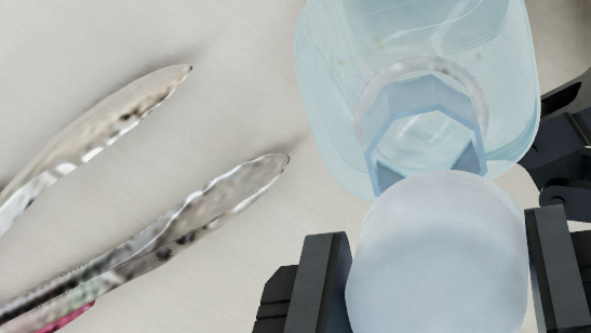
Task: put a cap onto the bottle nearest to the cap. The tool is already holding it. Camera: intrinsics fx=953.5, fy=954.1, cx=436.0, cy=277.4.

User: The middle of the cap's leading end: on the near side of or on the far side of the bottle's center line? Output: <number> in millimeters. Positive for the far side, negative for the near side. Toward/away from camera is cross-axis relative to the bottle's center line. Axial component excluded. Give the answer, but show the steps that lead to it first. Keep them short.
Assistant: Leading end at (444, 245), bottle at (427, 162)
Gap along the axis ≈ 34.5 mm
Pushed straight on, it lands at (426, 162)
Its miss has a component of 0.5 px to the far side
Scale that way ≈ 4.11 px/mm
Offset = 0.5 / 4.11 = 0.1 mm
Answer: +0.1

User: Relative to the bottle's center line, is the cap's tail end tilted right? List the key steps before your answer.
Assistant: Leading end at (444, 245)
20 mm back along its center line: (445, 305)
If it were straight, that would be at (458, 306)
The difference has a component of 12.1 px left
At about 5.87 px/mm, that's 12.1 / 5.87 = 2.1 mm
Its tail end leans asin(2.1 / 20) = 6° that way, so its leading end points right
Answer: No

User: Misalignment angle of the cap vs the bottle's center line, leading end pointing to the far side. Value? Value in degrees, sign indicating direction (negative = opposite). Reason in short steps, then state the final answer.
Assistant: Leading end at (444, 245)
20 mm back along its center line: (445, 305)
If it were straight, that would be at (458, 306)
The difference has a component of 3.5 px to the near side
At about 4.76 px/mm, that's 3.5 / 4.76 = 0.7 mm
Its tail end leans asin(0.7 / 20) = 2° that way, so its leading end points to the far side
Answer: +2

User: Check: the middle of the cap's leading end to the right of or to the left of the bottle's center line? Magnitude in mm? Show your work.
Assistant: Leading end at (444, 245), bottle at (427, 162)
Gap along the axis ≈ 34.5 mm
Pushed straight on, it lands at (426, 162)
Its miss has a component of 1.3 px left
Scale that way ≈ 4.59 px/mm
Offset = 1.3 / 4.59 = 0.3 mm
Answer: Left, 0.3 mm
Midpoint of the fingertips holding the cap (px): (441, 281)
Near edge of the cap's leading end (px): (427, 169)
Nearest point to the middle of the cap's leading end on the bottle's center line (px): (445, 244)
